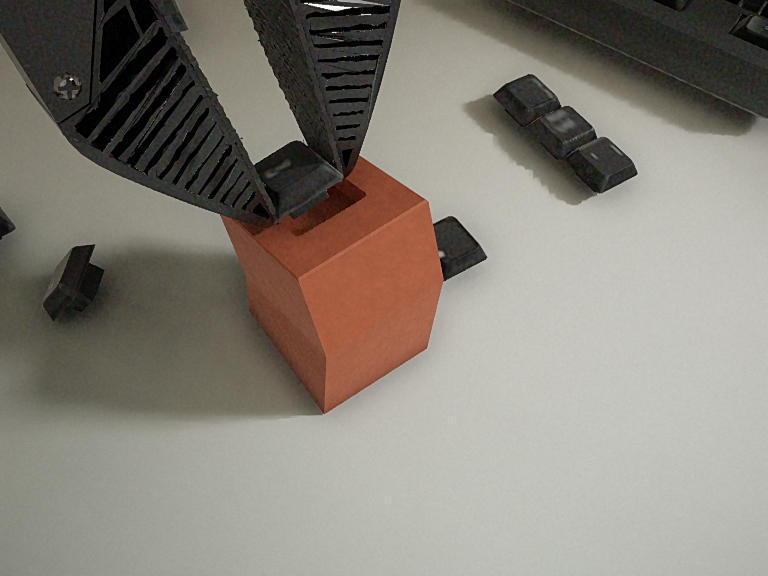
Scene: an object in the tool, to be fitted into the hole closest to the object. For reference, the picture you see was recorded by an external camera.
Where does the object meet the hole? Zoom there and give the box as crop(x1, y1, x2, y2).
crop(180, 40, 430, 290)
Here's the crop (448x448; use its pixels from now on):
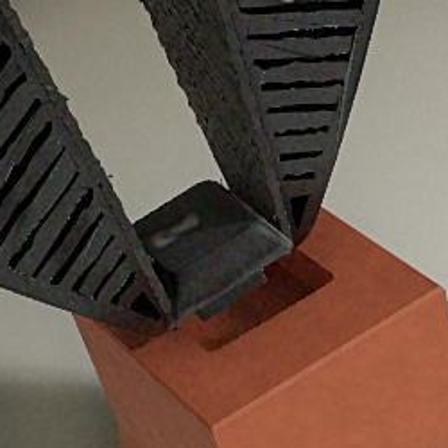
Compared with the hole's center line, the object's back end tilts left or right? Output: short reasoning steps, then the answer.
Leading end at x=217, y=284
10 mm back along its center line: x=191, y=225
If it were straight, that would be at x=197, y=221
The difference has a component of 6.7 px left
At about 8.0 px/mm, that's 6.7 / 8.0 = 0.8 mm
Its back end leans asin(0.8 / 10) = 5° that way, so its leading end points right
Final answer: Left
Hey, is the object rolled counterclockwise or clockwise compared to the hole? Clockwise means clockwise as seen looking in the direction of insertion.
Clockwise
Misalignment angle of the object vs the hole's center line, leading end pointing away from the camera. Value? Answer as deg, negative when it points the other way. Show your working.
If it were straight, the object would be seen about 55° from end-on
It's seen about 53° from end-on
Its back end leans 55 - 53 = 2° toward the camera, so its leading end points away from the camera
Final answer: 2
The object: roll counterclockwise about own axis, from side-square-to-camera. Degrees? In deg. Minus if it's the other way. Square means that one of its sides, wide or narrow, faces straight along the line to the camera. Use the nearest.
14
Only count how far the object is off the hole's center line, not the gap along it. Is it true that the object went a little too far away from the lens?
No
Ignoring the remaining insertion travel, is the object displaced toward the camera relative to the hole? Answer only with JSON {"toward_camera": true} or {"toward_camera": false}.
{"toward_camera": true}
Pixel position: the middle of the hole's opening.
x=234, y=283
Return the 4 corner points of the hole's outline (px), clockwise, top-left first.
x=134, y=289, x=256, y=219, x=338, y=277, x=209, y=354
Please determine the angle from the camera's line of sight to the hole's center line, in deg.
55
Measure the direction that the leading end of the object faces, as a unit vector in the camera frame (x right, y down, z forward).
[0.26, 0.65, 0.71]
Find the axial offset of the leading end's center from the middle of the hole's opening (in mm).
1.4
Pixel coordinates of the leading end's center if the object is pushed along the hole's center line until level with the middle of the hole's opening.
x=220, y=292
